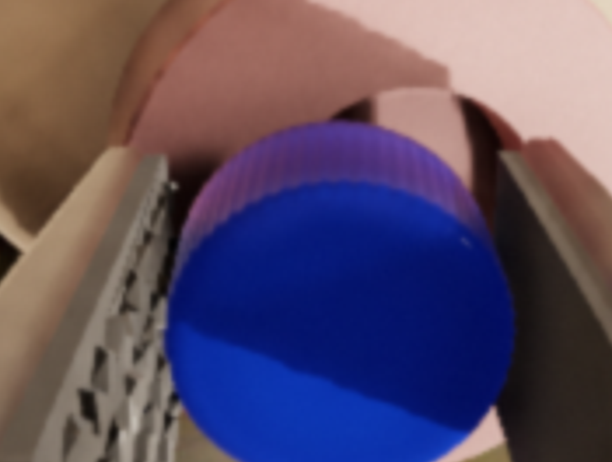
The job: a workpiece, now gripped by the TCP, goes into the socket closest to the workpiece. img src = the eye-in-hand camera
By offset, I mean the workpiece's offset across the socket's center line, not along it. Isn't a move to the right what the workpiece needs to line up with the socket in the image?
Yes
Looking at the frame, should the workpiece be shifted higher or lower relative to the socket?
Higher
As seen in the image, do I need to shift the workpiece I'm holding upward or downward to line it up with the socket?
upward
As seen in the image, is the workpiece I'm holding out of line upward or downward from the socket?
downward
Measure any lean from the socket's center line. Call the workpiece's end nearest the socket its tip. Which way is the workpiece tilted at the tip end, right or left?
Right
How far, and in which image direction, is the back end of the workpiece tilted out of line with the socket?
11° to the left
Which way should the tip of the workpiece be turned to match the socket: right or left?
Left
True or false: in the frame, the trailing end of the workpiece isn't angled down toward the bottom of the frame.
False
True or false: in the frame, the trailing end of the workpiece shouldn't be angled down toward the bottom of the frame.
True
